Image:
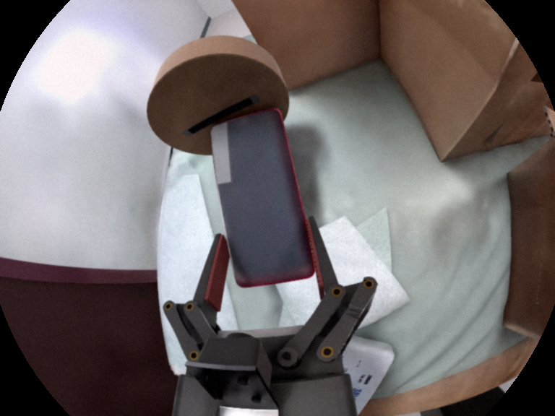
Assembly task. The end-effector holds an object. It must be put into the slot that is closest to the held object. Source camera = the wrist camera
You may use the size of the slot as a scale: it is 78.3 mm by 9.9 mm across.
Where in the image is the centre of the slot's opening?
(218, 116)
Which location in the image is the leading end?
(244, 117)
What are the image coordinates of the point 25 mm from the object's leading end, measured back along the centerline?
(247, 138)
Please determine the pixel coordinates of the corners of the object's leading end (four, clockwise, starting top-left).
(212, 125), (276, 107), (277, 111), (215, 128)
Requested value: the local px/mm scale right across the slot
0.9
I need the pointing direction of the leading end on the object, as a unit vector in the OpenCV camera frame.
[-0.20, -0.98, 0.07]
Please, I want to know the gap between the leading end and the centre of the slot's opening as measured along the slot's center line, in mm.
4
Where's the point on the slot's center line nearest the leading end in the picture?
(218, 119)
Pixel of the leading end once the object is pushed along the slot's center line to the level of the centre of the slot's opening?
(243, 115)
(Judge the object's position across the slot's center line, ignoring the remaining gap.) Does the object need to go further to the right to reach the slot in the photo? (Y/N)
N
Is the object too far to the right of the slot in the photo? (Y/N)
Y
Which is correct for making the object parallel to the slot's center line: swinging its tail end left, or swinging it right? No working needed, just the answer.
left
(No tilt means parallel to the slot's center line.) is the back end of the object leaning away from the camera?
yes
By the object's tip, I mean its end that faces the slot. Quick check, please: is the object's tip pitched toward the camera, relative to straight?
Yes
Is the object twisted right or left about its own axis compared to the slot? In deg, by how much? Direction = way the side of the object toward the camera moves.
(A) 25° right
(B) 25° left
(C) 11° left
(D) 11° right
D
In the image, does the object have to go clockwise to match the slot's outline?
No.
